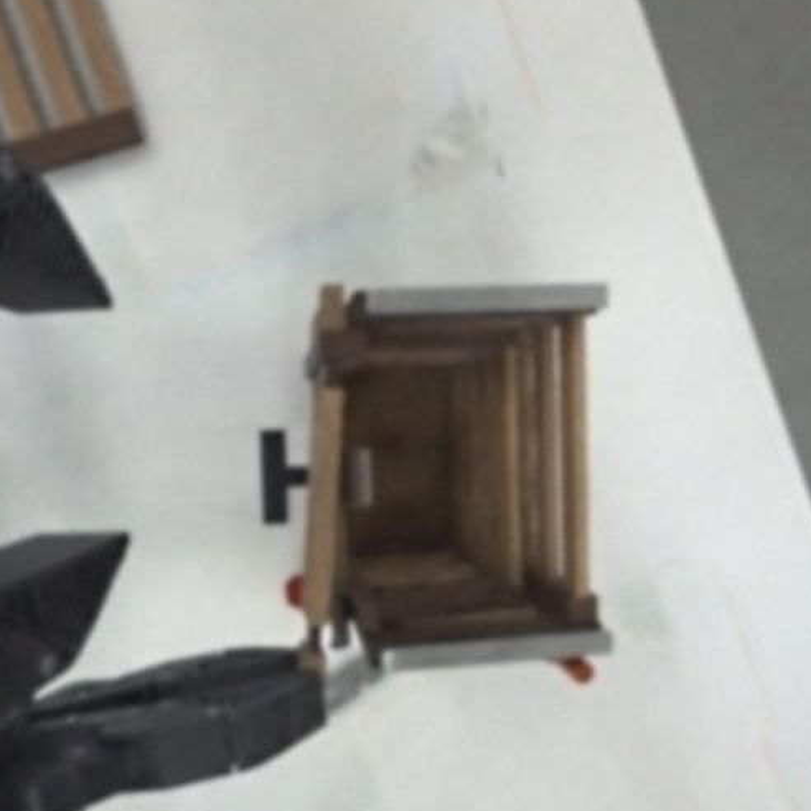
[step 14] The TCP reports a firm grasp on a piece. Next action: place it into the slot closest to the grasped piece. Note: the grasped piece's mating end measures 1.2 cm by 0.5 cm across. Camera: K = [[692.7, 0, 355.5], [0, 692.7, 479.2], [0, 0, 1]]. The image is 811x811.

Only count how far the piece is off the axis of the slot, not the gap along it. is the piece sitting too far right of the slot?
no

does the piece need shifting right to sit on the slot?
yes

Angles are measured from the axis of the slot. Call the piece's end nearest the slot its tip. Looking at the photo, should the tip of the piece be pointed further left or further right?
It should be pointed further left.

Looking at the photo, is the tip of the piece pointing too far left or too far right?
It's pointing too far right.

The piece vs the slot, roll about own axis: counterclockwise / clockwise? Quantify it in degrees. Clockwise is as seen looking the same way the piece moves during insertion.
Hard to tell from this view: probably between 29° clockwise and 1° clockwise. A closer look or another angle would help.

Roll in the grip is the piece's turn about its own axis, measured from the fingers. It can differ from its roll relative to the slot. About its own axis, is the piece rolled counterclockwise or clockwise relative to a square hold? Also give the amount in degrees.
Can't tell exactly from this view: probably between 13° clockwise and 15° counterclockwise. A closer look or another angle would help.

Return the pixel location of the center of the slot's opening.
[334, 360]

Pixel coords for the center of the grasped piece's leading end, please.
[329, 365]

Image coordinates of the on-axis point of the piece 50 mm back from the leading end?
[322, 481]

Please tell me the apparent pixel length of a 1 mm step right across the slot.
2.3

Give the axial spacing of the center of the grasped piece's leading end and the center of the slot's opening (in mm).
2.1 mm

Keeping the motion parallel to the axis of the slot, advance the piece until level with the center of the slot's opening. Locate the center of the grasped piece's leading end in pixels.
[328, 360]

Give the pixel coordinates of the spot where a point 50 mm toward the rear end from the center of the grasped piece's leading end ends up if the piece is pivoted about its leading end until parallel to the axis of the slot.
[334, 481]
